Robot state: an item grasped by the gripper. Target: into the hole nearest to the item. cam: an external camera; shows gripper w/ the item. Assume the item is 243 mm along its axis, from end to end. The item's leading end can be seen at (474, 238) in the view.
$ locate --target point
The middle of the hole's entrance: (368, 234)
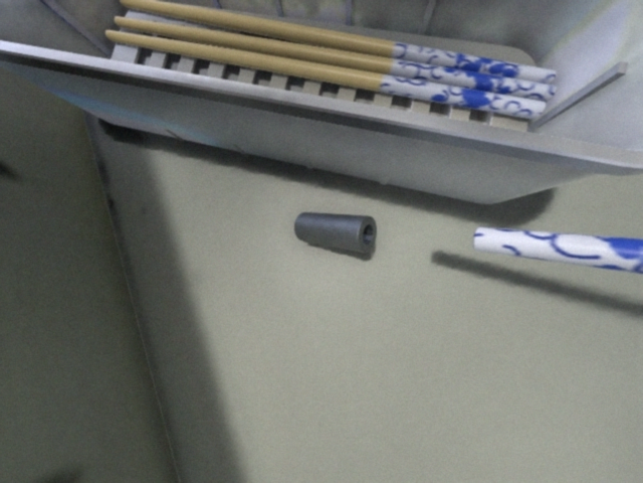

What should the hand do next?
Shift the item 2.7 mm toward the bottom of the picture and 4.9 mm nearer to the camera. Then guide it straight in.
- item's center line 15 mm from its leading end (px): (546, 246)
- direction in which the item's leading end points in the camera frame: [-0.75, -0.14, 0.65]
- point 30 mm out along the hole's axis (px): (460, 246)
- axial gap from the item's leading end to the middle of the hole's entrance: 32.3 mm
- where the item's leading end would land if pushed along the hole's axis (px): (375, 228)
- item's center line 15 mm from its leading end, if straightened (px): (546, 245)
